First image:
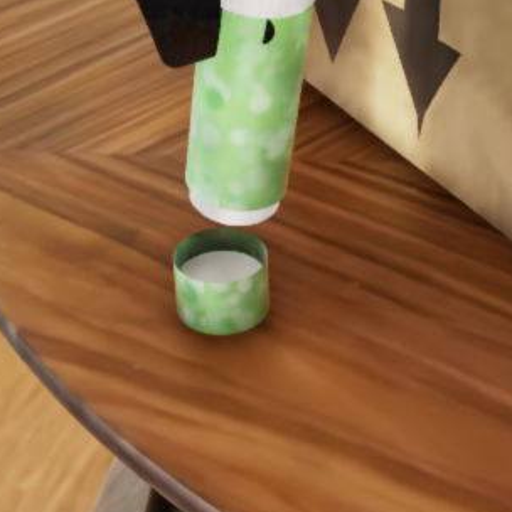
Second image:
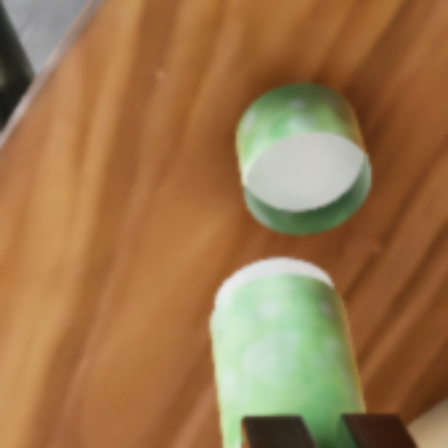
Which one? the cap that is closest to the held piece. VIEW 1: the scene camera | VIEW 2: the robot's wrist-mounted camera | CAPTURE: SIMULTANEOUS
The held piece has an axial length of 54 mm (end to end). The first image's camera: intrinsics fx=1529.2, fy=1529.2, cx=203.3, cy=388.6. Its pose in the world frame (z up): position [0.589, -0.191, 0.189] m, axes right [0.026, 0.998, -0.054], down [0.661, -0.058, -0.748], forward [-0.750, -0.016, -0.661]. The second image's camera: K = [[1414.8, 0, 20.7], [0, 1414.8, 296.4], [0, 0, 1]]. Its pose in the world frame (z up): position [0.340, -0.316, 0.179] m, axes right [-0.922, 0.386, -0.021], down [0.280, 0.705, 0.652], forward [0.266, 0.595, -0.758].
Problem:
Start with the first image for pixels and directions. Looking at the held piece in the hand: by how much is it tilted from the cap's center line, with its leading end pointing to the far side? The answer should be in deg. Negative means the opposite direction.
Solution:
1
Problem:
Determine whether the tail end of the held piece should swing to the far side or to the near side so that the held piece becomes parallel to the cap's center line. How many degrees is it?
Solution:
1° to the far side
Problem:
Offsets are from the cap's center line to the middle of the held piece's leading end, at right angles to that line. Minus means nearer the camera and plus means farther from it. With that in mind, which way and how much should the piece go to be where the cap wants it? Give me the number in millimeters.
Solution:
+8 mm
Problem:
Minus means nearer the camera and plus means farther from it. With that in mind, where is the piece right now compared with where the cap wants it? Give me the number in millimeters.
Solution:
-8 mm
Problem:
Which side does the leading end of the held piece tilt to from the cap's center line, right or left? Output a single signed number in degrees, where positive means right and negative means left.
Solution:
-7
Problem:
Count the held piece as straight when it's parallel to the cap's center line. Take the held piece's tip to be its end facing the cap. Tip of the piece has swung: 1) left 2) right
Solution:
1
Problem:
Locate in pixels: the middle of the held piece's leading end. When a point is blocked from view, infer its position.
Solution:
(233, 202)
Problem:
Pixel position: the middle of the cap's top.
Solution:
(222, 274)
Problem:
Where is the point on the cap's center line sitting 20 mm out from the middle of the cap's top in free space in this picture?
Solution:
(217, 188)
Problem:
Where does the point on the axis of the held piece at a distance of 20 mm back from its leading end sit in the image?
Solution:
(244, 107)
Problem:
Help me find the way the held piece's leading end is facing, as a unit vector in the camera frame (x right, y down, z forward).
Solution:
[-0.08, 0.73, 0.68]
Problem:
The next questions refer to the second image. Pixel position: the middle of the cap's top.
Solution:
(303, 165)
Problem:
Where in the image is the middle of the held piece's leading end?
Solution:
(273, 293)
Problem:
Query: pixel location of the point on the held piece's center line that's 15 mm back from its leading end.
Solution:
(287, 379)
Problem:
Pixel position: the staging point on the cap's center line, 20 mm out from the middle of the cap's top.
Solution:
(322, 251)
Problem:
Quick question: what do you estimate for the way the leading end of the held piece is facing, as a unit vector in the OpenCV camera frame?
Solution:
[0.00, -0.74, 0.67]
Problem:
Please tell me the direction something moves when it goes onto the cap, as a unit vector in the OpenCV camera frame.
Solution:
[0.02, -0.65, 0.76]
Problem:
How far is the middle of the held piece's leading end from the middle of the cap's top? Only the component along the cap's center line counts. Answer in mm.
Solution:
22 mm
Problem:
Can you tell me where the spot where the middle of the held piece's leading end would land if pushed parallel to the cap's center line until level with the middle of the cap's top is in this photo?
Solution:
(256, 197)
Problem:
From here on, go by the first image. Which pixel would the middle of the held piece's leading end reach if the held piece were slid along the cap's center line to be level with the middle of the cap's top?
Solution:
(238, 299)
